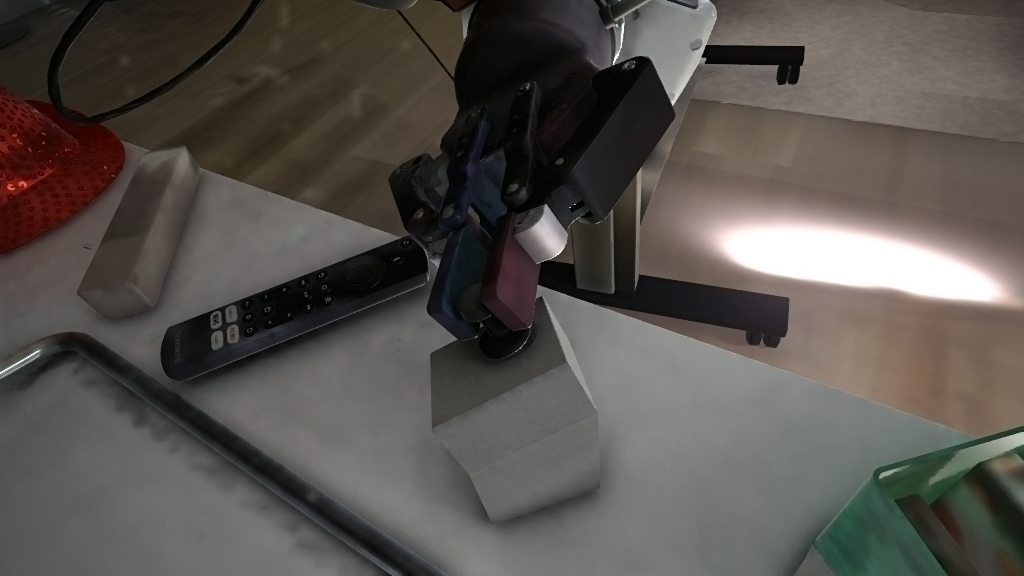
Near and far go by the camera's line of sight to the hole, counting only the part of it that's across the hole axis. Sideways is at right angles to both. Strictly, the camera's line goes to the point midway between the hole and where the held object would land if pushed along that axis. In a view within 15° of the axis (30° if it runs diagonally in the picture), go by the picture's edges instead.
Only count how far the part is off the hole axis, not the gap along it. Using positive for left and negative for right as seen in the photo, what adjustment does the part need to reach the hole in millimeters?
-1 mm
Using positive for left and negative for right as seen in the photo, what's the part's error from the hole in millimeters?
+1 mm
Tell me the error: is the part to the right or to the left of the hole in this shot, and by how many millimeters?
To the left, 1 millimeter
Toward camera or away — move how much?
1 mm away from the camera.
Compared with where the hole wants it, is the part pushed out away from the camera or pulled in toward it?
Pulled in
